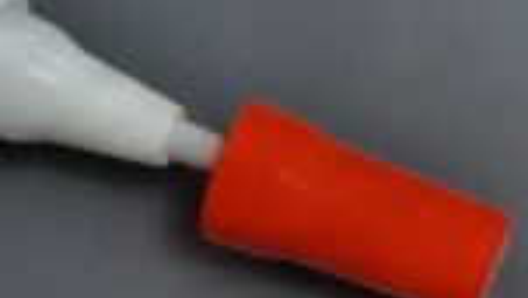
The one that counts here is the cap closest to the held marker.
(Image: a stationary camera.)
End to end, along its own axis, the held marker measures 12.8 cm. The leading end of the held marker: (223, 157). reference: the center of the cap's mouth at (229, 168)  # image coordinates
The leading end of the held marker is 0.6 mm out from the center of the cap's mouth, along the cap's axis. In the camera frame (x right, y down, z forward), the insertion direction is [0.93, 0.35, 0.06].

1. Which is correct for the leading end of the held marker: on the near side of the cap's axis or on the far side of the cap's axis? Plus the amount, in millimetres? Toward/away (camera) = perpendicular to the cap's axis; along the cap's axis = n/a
2 mm to the near side
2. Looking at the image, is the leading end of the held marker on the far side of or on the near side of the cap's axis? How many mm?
2 mm to the near side
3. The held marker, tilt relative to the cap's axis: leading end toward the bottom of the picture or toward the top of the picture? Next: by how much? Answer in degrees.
0 deg
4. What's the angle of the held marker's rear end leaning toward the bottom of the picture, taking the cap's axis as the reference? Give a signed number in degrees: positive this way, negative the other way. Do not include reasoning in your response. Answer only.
0
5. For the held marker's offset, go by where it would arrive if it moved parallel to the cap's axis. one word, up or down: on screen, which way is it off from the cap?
up
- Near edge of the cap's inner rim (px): (217, 164)
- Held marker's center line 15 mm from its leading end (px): (76, 100)
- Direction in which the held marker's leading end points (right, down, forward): [0.93, 0.36, 0.06]
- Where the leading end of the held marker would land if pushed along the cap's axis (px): (229, 159)
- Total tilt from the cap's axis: 0 deg
